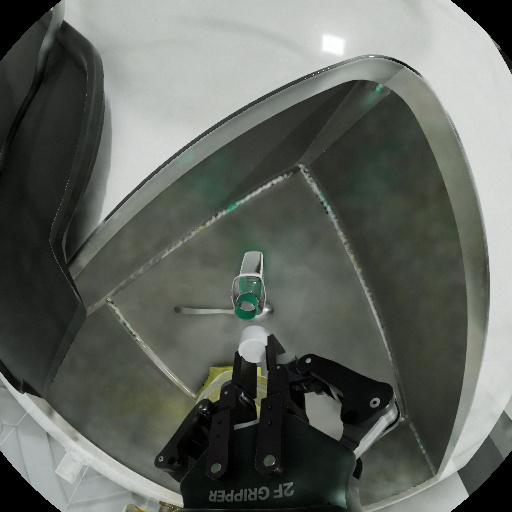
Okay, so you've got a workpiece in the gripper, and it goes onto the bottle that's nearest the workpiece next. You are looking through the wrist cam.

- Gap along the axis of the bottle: 2.86 cm
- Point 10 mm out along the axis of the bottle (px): [244, 316]
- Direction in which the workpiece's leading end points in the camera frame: [0.05, -0.25, 0.97]
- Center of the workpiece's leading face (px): [255, 337]
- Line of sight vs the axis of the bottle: 31°
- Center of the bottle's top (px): [245, 310]
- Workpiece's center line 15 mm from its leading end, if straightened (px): [254, 349]
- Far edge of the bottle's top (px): [244, 320]
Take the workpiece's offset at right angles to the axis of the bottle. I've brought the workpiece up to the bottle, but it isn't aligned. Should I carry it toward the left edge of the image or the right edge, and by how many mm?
The left edge, 11.0 mm
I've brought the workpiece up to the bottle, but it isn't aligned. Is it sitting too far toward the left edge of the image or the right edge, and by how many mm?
The right edge, 11.0 mm
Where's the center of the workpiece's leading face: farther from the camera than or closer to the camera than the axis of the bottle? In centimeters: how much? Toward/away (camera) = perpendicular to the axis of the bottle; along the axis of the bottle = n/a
Farther, 0.68 cm
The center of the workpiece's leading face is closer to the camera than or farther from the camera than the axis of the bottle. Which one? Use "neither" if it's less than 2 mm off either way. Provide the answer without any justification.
Farther
